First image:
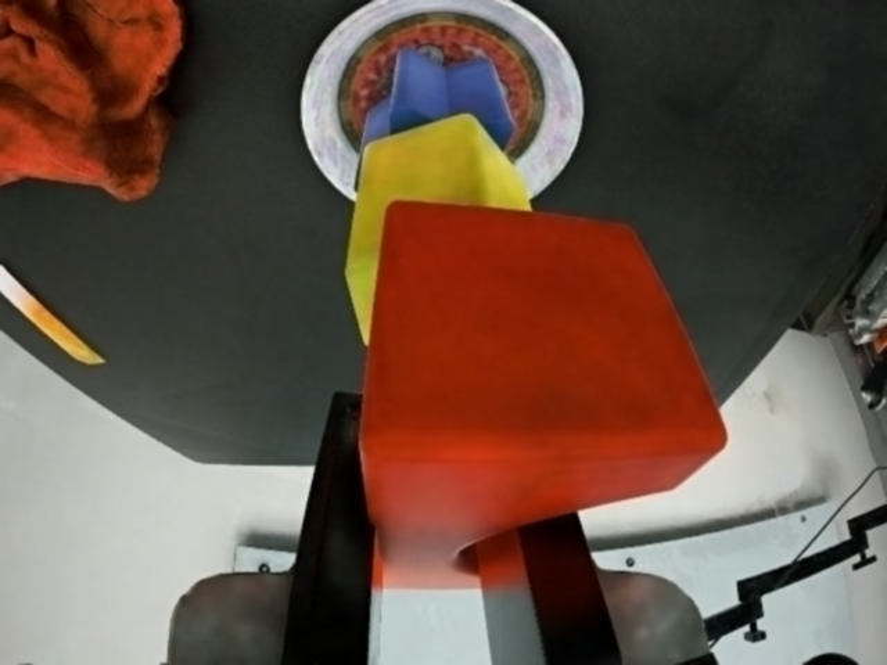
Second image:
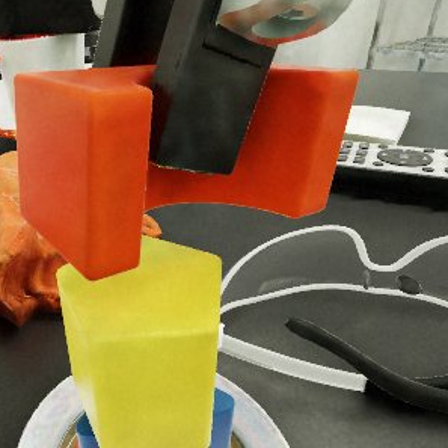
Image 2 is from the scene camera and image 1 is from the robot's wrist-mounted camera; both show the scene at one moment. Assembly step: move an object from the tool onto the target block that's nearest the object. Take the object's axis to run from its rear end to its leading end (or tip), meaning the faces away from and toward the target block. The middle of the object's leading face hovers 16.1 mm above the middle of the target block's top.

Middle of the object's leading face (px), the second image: [174, 214]
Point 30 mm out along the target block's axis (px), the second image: [135, 159]
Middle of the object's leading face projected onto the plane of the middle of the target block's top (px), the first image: [470, 289]
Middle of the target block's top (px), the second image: [141, 279]
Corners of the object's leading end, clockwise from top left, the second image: [18, 217], [223, 173], [326, 211], [89, 286]
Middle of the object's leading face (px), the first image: [475, 369]
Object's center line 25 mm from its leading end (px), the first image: [488, 522]

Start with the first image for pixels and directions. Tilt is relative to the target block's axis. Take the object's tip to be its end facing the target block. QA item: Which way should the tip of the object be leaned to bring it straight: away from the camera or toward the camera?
The tip should be leaned 8° toward the camera.
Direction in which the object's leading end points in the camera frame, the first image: [-0.02, -0.75, 0.66]

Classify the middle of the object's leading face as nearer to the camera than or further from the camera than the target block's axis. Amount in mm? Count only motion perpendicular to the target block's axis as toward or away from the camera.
Nearer, 6 mm

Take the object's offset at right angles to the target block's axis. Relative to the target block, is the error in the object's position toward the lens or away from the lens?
Toward the lens
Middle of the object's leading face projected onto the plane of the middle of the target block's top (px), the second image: [174, 274]
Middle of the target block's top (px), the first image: [447, 312]
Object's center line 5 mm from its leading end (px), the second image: [176, 193]
